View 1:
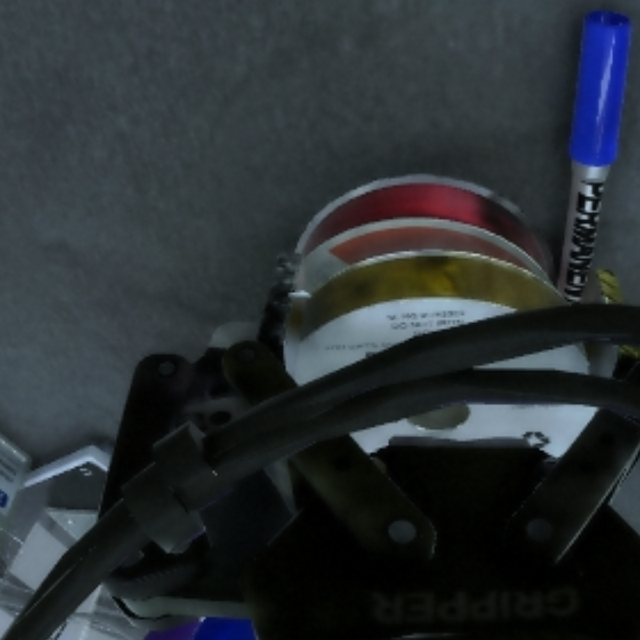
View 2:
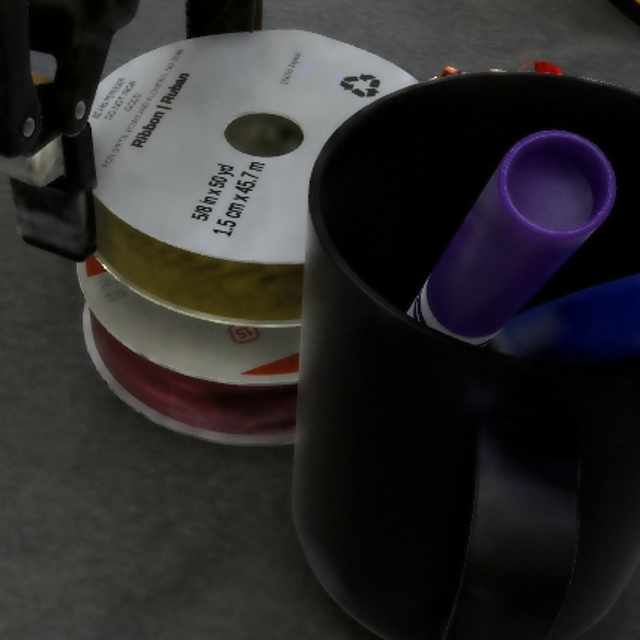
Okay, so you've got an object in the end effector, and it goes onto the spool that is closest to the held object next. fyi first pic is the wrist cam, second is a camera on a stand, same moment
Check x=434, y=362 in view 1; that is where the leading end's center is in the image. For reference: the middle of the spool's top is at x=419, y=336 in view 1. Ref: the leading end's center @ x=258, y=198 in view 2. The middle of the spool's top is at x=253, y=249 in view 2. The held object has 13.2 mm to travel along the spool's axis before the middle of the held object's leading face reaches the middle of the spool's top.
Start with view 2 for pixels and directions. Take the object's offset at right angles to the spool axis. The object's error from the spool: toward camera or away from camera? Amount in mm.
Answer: Away from camera, 5.6 mm.

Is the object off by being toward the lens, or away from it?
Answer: Away from the lens, 5.6 mm.

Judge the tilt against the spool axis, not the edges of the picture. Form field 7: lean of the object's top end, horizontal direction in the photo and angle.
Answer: Right, 2°

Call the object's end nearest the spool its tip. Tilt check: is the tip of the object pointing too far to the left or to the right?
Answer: left
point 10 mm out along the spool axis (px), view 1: x=418, y=358
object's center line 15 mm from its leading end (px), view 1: x=433, y=399
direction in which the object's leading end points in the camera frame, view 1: [0.01, -0.59, 0.80]
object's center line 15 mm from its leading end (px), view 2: x=261, y=153
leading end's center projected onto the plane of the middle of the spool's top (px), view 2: x=256, y=235
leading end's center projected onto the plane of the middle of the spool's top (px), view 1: x=435, y=334
